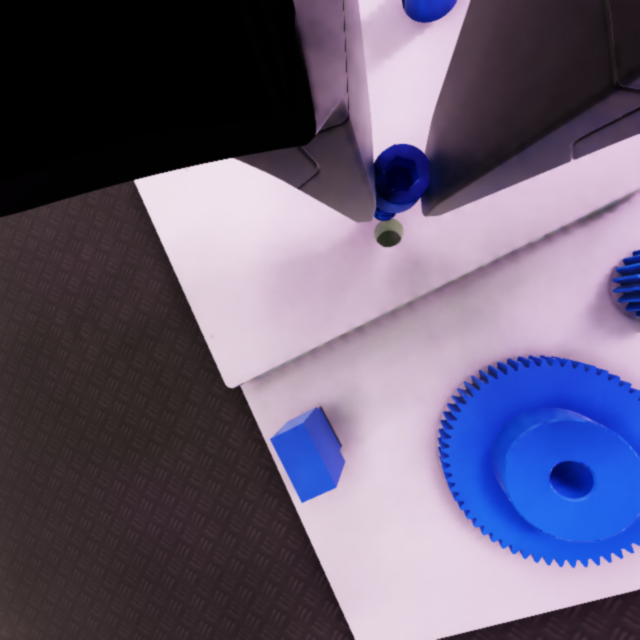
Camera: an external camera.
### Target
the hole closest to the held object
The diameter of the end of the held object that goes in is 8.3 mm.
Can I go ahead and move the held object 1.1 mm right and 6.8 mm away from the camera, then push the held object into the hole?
No. That move goes the wrong way. Tilt the held object's rear end 9 degrees left and 5 degrees away from the camera, pivoting on its lower end. Move the held object 1.1 mm right and 6.8 mm toward the camera. Then push it straight in.
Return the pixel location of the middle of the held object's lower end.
(384, 207)
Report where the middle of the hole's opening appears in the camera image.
(388, 232)
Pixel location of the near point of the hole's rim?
(389, 246)
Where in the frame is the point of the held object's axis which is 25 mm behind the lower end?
(400, 177)
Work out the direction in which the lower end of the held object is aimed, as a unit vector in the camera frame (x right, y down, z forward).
[0.06, -0.09, 0.99]
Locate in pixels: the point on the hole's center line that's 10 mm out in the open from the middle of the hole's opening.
(388, 223)
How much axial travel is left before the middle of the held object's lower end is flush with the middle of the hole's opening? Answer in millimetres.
Can't tell exactly from nearly end-on: probably 0 to 11 mm. A side view would help.
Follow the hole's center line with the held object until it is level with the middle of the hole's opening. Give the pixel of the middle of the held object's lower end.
(384, 211)
